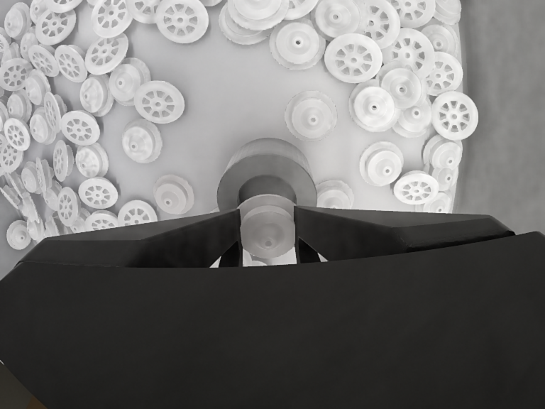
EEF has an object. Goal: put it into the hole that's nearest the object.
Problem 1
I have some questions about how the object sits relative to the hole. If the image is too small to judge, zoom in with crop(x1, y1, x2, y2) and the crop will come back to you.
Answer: crop(180, 100, 370, 290)
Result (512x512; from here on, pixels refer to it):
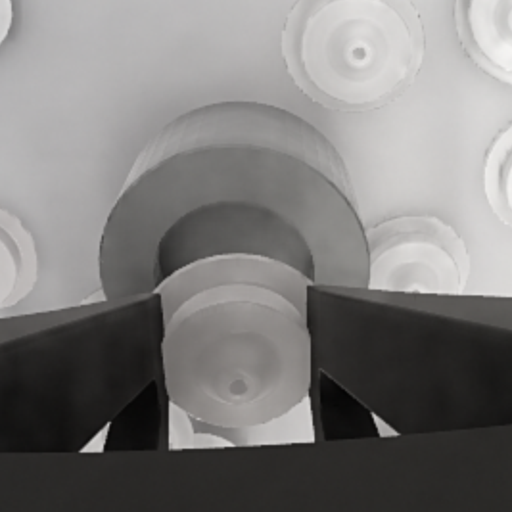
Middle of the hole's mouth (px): (233, 276)
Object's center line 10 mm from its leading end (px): (237, 380)
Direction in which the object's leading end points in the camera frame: [-0.03, -0.48, 0.88]
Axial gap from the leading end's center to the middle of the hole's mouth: 30.1 mm
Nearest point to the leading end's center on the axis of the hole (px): (223, 373)
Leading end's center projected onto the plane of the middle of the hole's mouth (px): (243, 246)

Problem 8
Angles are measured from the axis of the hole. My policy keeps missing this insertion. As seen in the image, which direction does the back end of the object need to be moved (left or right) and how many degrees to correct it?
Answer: Left, 3.5 degrees

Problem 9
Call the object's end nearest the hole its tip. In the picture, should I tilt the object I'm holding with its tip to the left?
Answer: No

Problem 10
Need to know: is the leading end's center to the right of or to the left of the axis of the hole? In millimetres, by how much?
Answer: 1.4 mm right

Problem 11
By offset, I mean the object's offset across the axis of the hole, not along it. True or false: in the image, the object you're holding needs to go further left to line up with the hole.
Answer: True

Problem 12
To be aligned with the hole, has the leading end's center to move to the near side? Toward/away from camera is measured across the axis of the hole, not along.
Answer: No

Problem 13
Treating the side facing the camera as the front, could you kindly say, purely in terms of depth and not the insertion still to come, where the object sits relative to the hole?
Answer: In front of it
